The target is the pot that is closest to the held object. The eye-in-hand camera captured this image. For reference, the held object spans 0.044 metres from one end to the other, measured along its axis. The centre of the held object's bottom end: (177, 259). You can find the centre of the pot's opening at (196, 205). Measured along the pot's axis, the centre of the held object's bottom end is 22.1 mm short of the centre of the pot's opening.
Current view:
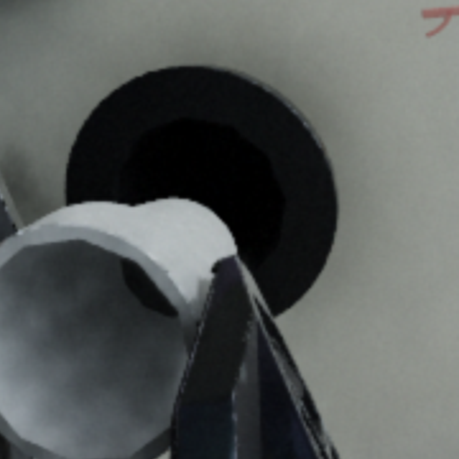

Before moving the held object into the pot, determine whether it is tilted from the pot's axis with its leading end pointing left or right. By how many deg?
1° right

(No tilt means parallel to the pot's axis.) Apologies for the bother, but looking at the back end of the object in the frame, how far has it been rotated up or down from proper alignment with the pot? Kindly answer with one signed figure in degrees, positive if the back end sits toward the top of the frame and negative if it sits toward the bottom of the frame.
+5°

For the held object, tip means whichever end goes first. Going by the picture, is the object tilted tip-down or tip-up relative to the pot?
tip-down

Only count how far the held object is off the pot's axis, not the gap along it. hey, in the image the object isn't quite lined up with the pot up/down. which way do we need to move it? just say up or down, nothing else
up

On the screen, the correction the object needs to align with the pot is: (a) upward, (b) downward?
(a) upward
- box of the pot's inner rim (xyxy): [115, 121, 281, 285]
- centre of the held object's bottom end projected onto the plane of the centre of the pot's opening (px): (210, 216)
